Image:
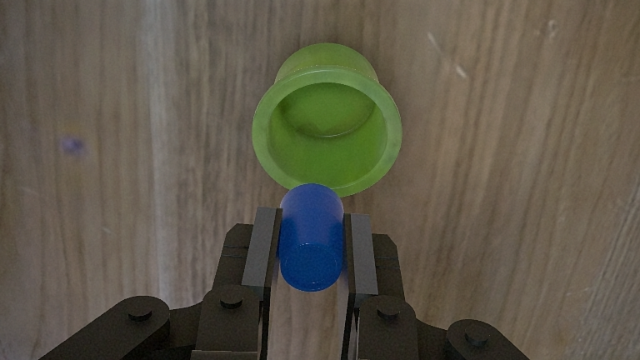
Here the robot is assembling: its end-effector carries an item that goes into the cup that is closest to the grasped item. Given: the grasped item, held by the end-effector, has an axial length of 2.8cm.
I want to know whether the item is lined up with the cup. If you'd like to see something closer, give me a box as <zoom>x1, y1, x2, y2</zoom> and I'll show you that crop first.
<zoom>160, 0, 490, 330</zoom>
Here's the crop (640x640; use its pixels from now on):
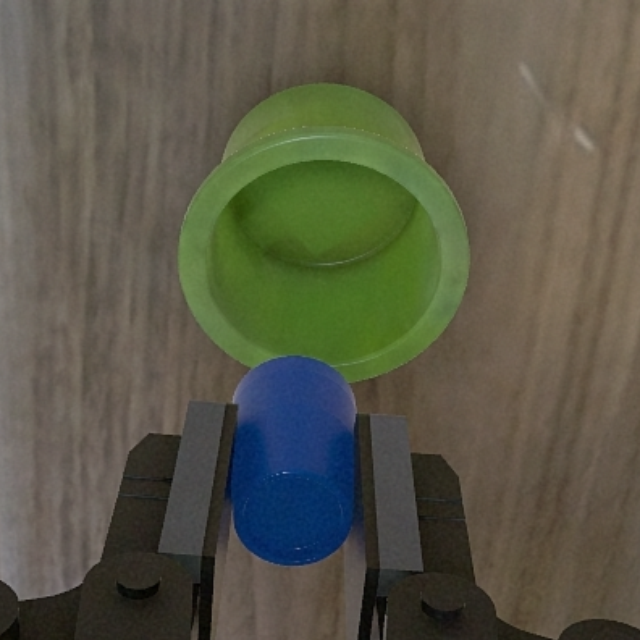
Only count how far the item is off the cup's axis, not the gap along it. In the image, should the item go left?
No
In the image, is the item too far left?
Yes
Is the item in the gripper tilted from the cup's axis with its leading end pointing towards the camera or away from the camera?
away
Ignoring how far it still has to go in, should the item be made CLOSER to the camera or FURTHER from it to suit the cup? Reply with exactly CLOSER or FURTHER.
FURTHER
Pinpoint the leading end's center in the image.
(293,408)
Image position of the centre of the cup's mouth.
(323,267)
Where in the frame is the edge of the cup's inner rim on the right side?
(442,268)
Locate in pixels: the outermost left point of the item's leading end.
(231,408)
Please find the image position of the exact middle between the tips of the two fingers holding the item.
(291,492)
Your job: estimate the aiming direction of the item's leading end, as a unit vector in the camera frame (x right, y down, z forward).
[0.00, -0.49, 0.87]
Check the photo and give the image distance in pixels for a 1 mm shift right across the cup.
5.7
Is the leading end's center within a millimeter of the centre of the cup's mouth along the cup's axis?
no
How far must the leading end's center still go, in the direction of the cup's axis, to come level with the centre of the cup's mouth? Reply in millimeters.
45 mm
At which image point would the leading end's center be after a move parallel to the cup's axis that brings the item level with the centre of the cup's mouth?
(297,254)
